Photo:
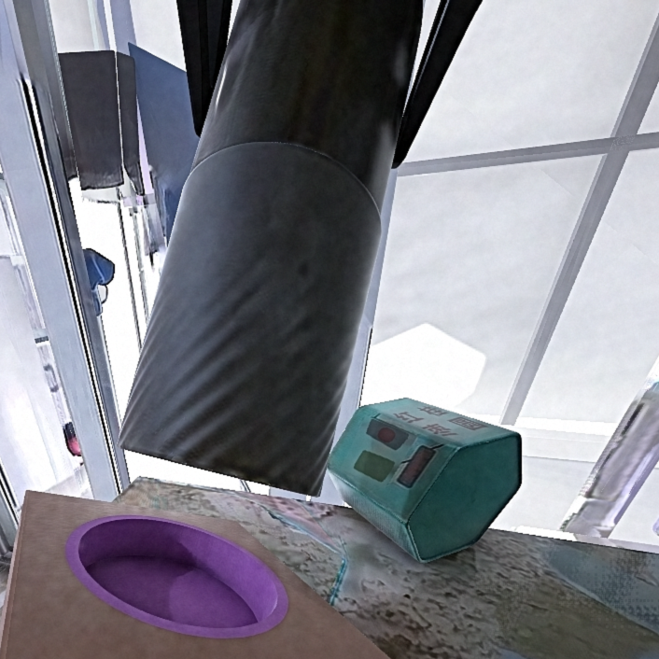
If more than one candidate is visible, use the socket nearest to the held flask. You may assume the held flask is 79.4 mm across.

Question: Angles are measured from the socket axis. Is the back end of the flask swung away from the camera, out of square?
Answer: Yes
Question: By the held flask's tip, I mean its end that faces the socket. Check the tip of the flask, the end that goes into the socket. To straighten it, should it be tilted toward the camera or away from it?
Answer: Away from it
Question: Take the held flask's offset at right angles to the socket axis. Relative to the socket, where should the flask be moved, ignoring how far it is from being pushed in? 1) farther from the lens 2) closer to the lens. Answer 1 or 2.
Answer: 2
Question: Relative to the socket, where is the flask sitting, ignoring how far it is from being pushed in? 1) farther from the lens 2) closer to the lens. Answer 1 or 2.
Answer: 1
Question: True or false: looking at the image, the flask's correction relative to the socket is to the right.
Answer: False
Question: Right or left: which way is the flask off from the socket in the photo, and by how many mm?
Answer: Right, 2.5 mm
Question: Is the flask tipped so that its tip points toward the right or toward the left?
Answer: Its tip points toward the right.
